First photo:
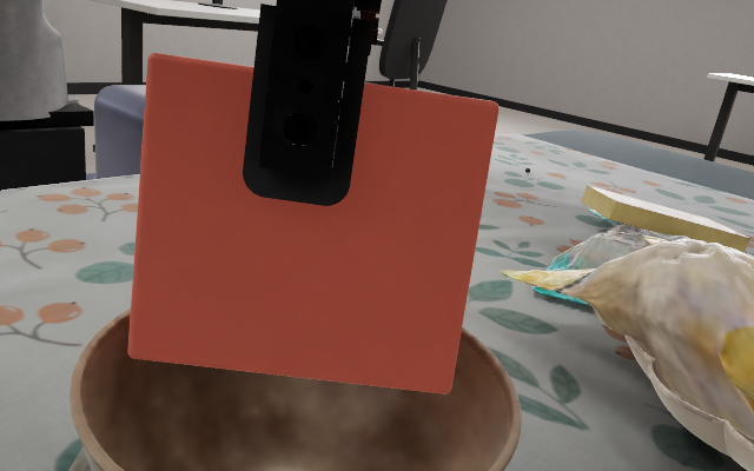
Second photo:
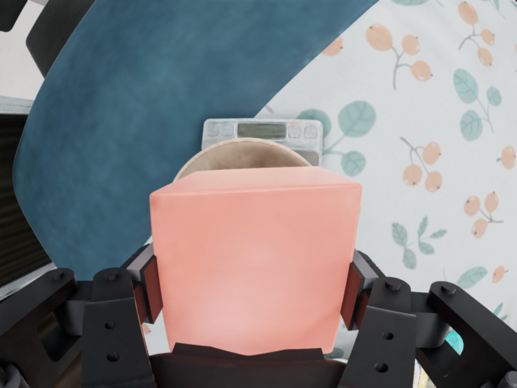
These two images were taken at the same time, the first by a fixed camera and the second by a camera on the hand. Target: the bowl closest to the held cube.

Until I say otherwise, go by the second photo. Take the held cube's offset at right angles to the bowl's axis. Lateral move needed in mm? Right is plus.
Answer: -8.2 mm

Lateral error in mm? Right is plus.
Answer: 8.2 mm

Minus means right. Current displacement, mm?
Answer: -8.2 mm

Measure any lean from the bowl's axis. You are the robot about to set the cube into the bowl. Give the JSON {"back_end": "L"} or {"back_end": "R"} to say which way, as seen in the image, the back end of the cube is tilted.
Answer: {"back_end": "R"}

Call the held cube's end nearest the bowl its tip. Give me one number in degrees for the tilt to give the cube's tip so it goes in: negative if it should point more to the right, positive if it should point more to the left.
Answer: -10°

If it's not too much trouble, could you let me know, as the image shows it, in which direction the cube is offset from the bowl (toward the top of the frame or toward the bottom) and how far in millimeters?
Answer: Toward the top of the frame, 4.5 mm

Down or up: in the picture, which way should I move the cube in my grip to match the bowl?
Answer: down

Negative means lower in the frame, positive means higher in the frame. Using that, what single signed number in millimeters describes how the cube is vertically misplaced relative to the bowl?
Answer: +4.5 mm
